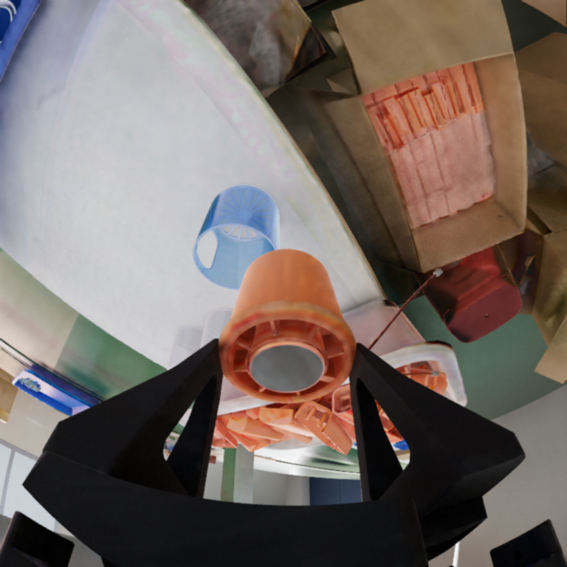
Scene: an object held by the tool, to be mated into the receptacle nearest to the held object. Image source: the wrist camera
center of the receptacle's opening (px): [235, 260]
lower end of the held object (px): [286, 288]
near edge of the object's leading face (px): [293, 248]
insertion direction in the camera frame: [0.00, -0.72, 0.69]
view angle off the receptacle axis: 42°
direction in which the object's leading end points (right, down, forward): [0.00, -0.53, 0.85]
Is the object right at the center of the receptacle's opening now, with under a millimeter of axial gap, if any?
no
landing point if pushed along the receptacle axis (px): [286, 257]
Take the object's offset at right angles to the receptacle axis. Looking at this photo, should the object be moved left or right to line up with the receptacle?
It should be moved left.
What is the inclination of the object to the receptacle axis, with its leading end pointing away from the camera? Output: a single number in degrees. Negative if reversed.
14
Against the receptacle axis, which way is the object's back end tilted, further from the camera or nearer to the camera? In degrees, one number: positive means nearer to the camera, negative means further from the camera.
14
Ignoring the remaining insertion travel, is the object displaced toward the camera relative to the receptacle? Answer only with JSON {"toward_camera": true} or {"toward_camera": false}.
{"toward_camera": true}
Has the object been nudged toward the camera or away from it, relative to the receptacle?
Toward it
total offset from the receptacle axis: 3.23 cm
